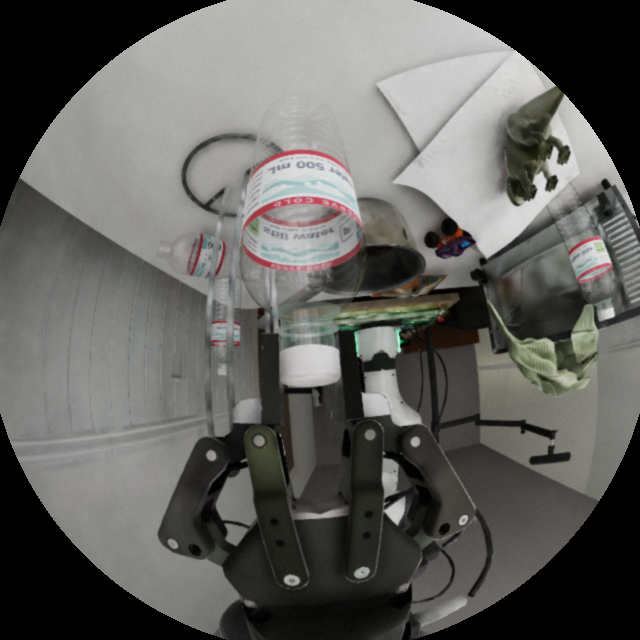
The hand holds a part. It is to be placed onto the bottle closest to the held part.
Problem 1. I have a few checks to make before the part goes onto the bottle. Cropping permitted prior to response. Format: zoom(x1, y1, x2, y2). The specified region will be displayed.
zoom(240, 290, 360, 410)
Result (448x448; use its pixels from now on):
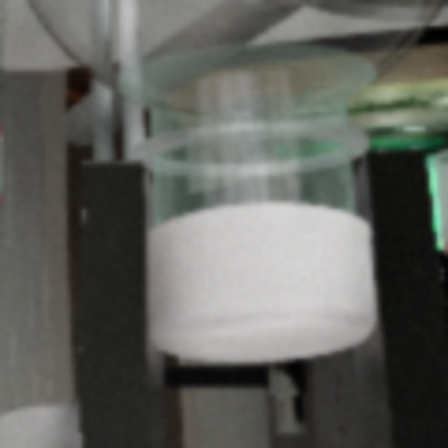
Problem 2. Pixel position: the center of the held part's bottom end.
(258, 247)
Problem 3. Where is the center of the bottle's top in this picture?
(251, 158)
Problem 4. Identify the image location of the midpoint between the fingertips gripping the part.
(254, 190)
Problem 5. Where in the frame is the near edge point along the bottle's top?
(250, 133)
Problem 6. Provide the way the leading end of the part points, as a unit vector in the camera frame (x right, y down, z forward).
[-0.07, -0.88, 0.47]
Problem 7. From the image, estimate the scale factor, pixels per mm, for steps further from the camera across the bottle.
1.6
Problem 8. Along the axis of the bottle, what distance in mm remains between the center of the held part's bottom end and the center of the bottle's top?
10.6 mm
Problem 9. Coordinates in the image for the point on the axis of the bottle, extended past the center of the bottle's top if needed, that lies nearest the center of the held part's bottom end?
(256, 247)
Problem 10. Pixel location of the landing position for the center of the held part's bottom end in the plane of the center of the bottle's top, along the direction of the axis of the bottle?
(253, 159)
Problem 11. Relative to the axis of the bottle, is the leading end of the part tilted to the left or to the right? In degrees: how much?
0°
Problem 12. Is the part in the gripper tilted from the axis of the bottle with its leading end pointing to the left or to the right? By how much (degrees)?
0°
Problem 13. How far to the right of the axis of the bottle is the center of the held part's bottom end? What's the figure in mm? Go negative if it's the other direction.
0.2
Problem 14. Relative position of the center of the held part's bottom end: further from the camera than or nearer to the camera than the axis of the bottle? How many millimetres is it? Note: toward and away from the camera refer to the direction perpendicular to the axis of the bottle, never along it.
Can't tell exactly from this view: somewhere between 7.0 mm nearer and 4.0 mm further. I'd look again from closer, or from another side.
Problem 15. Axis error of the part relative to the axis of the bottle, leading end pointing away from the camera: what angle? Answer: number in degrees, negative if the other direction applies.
14
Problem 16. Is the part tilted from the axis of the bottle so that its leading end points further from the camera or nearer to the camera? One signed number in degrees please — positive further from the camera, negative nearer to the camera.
14
